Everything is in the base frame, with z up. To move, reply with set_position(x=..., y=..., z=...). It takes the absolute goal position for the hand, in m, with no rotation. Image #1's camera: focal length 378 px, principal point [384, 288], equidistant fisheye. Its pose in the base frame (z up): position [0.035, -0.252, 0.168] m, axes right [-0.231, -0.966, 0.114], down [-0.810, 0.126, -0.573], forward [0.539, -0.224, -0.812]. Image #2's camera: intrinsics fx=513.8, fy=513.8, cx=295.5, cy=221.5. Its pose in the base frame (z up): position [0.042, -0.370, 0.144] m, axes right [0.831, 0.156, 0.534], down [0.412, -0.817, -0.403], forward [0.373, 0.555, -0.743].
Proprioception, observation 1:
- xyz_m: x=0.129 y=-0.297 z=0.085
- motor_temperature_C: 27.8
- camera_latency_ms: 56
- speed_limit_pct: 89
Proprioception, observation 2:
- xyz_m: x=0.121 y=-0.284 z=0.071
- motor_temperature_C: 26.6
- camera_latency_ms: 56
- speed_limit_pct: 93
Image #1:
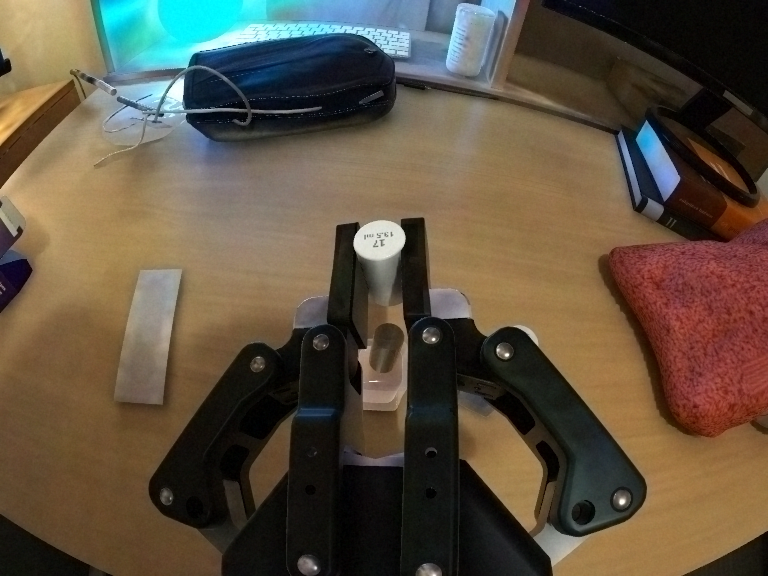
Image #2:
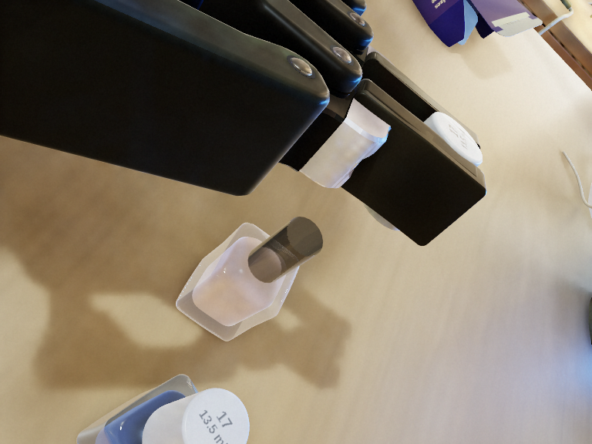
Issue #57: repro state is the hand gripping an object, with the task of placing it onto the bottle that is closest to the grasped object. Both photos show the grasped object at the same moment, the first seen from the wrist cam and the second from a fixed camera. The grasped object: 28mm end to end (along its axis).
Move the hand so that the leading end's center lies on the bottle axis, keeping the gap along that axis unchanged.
set_position(x=0.114, y=-0.285, z=0.071)

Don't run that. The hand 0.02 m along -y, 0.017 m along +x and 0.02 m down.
set_position(x=0.138, y=-0.304, z=0.051)

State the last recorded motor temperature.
26.6 C

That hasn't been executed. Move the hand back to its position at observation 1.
set_position(x=0.129, y=-0.297, z=0.085)
